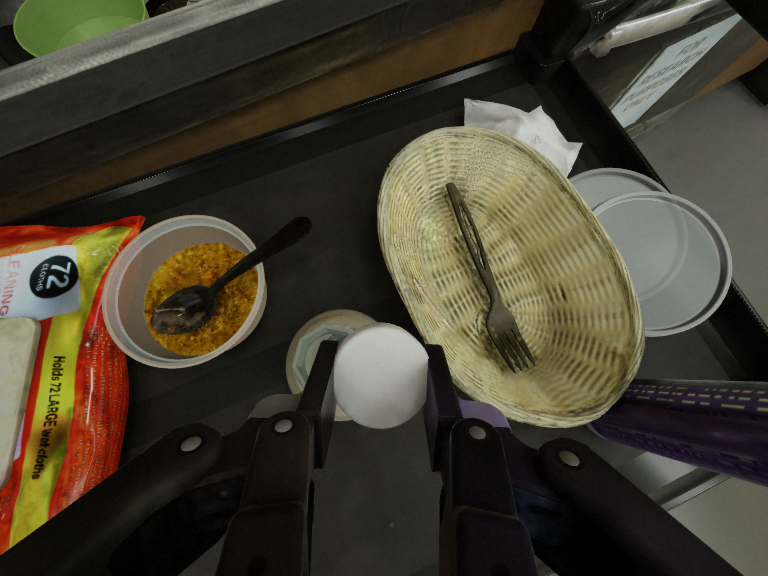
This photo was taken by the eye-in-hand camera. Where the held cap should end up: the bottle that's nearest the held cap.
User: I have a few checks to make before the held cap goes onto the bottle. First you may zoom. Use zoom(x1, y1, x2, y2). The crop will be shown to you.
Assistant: zoom(210, 210, 500, 500)
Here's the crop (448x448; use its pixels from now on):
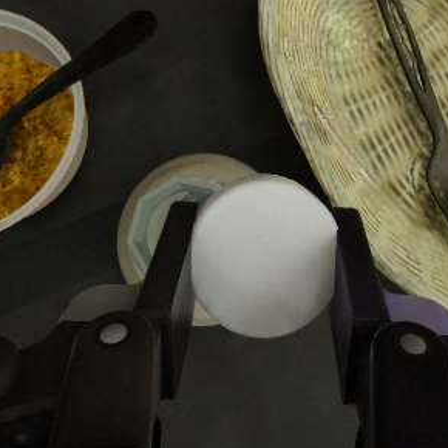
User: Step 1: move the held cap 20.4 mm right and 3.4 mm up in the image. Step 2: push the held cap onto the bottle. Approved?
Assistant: Not yet. That move goes the wrong way. Tilt the held cap's rear end 4° left and 13° up in the image, pivoting on its leading end. Move the held cap 20.4 mm left and 3.4 mm up in the image. Then slide it straight on.
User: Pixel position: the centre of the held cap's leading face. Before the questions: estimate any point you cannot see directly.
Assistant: [262, 244]
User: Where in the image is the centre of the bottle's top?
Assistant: [182, 231]
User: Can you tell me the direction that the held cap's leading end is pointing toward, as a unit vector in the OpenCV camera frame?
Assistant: [-0.07, 0.04, 1.00]
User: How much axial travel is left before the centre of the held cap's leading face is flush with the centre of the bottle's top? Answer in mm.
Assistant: Hard to tell when looking along the axis: roughly 0 to 14 mm. A look from the side would settle it.
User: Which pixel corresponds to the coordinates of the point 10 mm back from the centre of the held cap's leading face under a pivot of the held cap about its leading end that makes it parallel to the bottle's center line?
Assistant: [262, 244]
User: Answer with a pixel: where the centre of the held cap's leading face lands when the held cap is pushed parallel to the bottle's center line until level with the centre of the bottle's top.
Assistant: [262, 245]
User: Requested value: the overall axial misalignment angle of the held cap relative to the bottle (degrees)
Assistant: 13
